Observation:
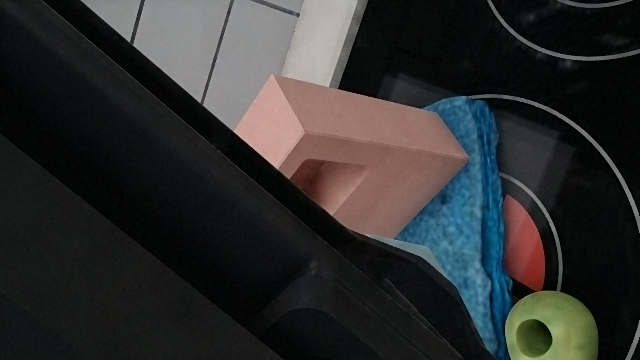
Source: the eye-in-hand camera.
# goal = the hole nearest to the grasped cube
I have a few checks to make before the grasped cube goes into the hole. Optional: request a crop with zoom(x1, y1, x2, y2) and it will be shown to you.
zoom(130, 20, 440, 330)
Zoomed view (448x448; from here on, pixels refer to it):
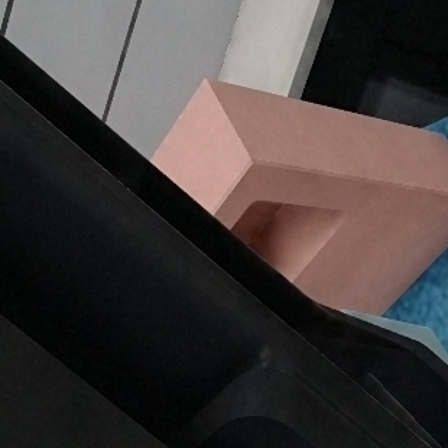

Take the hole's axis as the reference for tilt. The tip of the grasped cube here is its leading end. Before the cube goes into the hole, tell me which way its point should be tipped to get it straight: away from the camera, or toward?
Toward

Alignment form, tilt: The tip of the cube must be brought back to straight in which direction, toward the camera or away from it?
The tip must be brought back 5° toward the camera.

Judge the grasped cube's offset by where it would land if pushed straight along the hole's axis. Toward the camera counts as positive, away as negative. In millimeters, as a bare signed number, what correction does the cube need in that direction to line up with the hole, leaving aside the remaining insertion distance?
-11.4

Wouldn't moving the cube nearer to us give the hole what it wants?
No

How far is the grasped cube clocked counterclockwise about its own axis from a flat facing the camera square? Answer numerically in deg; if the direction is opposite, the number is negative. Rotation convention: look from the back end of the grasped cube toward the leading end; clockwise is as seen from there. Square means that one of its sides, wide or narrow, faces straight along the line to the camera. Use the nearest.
32

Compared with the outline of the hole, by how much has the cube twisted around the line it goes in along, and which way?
Clockwise, 6°.

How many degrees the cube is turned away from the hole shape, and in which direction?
6° clockwise

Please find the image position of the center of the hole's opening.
(267, 253)

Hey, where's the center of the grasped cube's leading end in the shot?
(339, 362)

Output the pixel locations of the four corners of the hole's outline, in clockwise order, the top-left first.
(254, 198), (353, 211), (278, 298), (179, 295)

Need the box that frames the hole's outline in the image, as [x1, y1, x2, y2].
[179, 198, 353, 298]

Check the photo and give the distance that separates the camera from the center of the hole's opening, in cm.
17.9 cm

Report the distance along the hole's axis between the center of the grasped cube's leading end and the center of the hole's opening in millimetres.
31.6 mm

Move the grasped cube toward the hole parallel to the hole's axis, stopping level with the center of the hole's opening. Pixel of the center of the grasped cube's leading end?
(261, 218)
